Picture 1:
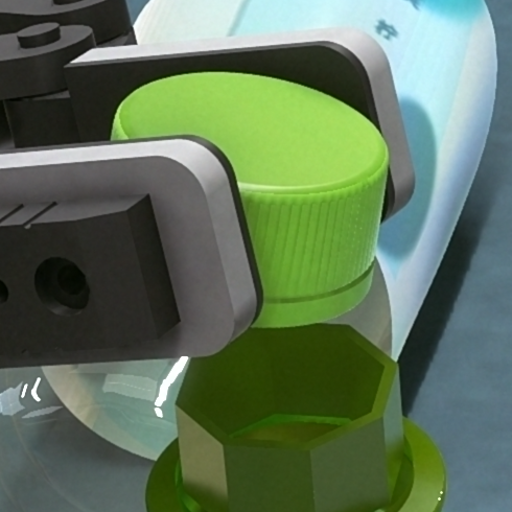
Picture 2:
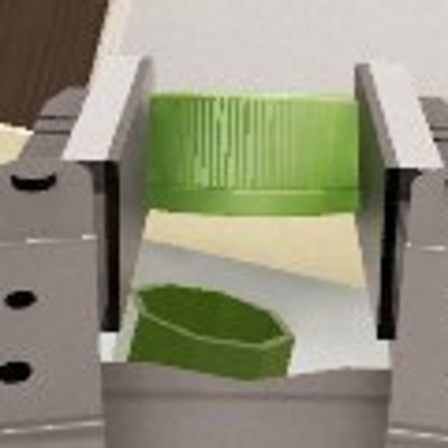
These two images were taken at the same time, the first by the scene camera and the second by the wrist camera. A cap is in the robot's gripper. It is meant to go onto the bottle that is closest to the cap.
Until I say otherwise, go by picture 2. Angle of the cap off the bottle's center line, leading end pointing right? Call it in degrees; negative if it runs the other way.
13

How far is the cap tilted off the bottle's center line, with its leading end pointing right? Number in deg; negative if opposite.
13

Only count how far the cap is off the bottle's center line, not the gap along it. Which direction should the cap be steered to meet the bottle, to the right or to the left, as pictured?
It should be steered to the left.

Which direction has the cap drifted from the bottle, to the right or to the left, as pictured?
It has drifted to the right.

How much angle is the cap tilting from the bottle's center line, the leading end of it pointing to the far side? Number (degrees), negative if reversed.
-7

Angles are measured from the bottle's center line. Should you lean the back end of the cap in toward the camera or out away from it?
toward

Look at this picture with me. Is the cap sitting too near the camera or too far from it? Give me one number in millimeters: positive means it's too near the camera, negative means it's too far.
+4.2 mm
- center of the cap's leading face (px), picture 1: (232, 260)
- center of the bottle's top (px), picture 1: (286, 383)
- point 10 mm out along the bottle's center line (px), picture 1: (279, 309)
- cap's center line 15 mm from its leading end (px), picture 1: (252, 135)
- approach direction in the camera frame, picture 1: [0.05, 0.81, 0.58]
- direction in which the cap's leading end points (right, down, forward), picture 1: [-0.16, 0.88, 0.45]
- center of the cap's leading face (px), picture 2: (251, 207)
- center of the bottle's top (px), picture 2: (211, 312)
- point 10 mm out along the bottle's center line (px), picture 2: (228, 244)
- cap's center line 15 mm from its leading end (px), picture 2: (253, 99)
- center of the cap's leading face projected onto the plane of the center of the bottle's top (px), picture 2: (222, 325)
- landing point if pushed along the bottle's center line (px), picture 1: (244, 384)

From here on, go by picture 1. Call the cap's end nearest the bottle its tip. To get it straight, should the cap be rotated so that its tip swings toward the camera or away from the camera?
Away from the camera
